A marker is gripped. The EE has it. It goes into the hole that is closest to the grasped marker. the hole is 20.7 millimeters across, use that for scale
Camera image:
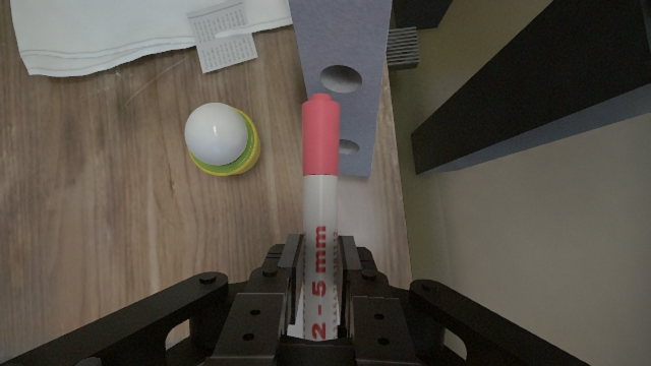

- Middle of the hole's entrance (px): [340, 79]
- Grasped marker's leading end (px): [320, 96]
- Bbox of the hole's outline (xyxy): [319, 65, 362, 92]
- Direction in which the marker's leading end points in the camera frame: [0.00, -0.99, 0.11]
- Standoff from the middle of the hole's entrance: 11.1 mm
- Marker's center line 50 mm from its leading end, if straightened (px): [303, 194]
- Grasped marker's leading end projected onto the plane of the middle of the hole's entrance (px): [324, 77]
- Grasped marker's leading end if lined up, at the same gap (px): [337, 98]

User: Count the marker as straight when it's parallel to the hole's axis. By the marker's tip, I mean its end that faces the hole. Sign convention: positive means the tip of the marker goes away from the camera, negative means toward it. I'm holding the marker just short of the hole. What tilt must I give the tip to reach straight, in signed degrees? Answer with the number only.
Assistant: 14.7

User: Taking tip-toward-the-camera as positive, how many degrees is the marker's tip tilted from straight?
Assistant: 14.7 degrees

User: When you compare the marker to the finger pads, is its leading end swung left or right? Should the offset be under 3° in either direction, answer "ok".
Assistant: ok
